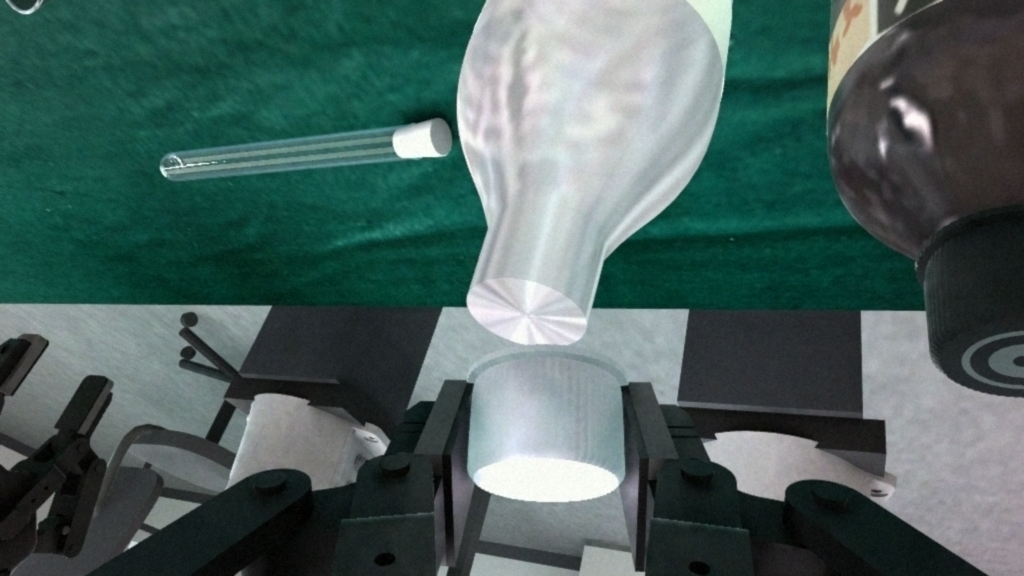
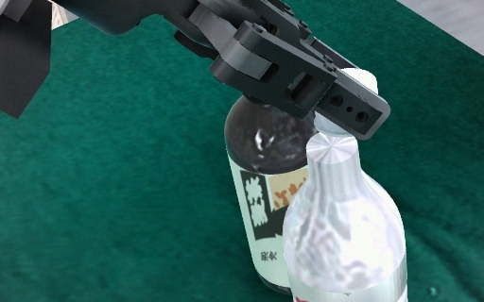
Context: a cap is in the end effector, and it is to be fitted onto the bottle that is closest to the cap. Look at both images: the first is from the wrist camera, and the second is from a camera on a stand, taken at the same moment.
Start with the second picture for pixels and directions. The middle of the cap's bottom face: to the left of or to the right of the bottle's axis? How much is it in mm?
right, 10 mm
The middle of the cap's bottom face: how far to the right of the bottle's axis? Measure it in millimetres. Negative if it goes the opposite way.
10
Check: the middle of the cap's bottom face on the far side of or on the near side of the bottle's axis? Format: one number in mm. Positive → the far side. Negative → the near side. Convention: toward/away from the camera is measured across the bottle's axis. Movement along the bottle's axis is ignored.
9
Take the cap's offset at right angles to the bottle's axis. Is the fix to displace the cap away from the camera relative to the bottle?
No
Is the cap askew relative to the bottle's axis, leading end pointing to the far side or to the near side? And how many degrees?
near side, 12°
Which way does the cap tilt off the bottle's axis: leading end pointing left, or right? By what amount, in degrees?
right, 1°
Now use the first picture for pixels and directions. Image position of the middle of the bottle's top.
[525, 315]
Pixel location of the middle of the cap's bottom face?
[547, 380]
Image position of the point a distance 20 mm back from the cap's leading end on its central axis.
[545, 472]
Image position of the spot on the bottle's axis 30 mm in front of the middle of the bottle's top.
[488, 448]
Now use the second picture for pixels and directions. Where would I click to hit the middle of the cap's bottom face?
[348, 120]
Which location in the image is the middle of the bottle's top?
[331, 146]
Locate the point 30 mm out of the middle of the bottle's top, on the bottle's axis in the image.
[326, 99]
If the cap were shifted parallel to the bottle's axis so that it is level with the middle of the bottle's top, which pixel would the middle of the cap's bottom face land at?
[349, 132]
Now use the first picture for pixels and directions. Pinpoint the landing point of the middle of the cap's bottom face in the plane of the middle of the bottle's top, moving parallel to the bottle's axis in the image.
[555, 347]
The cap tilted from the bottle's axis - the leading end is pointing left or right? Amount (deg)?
left, 12°
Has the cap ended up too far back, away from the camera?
Yes
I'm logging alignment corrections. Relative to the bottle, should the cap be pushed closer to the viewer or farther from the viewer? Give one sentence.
It should be pushed closer to the viewer.
